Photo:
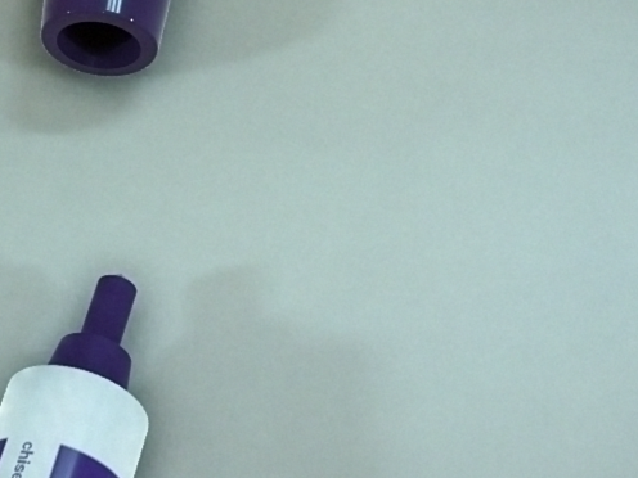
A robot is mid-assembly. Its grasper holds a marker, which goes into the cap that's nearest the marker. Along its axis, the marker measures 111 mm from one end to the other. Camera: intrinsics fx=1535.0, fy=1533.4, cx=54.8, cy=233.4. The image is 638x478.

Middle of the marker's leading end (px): (121, 274)
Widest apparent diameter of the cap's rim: 86 px
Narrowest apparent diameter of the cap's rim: 46 px
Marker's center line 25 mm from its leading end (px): (64, 448)
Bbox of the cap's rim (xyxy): [56, 21, 141, 68]
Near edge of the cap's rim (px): (101, 22)
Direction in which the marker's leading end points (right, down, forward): [0.29, -0.78, 0.56]
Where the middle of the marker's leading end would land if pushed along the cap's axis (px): (153, 58)
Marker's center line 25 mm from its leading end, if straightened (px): (92, 468)

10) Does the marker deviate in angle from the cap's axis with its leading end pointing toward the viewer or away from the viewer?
Away

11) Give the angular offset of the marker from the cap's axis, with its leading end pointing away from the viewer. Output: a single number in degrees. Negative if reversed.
9

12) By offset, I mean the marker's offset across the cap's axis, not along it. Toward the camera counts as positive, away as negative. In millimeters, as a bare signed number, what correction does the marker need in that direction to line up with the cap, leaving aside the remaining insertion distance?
1

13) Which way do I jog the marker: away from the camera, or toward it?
toward

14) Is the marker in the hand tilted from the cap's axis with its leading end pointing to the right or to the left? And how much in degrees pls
Right, 8°

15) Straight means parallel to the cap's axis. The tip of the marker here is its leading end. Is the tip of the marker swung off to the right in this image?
Yes.
